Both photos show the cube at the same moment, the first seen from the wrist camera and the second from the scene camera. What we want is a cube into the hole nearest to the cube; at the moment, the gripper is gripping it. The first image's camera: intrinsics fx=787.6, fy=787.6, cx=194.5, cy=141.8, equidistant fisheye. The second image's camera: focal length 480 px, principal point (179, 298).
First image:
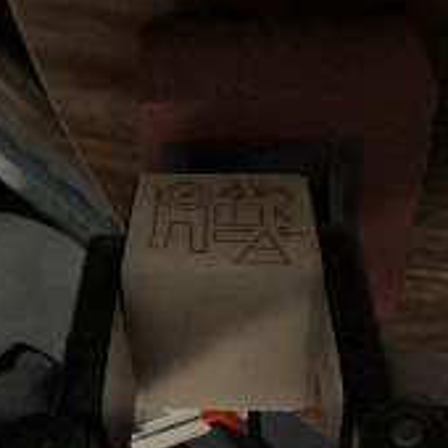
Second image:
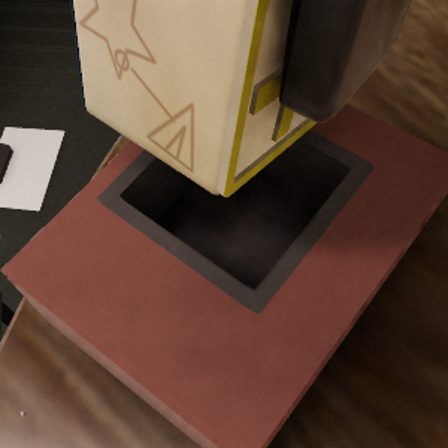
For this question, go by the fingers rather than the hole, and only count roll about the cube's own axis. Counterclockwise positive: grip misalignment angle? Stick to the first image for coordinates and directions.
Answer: -2°

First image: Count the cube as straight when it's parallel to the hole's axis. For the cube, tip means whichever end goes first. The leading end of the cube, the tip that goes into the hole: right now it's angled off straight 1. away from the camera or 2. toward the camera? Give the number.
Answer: 1

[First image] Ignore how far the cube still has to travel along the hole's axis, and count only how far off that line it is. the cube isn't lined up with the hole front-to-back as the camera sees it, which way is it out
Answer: forward, toward the camera

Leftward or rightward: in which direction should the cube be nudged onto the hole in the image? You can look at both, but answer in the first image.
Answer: Rightward
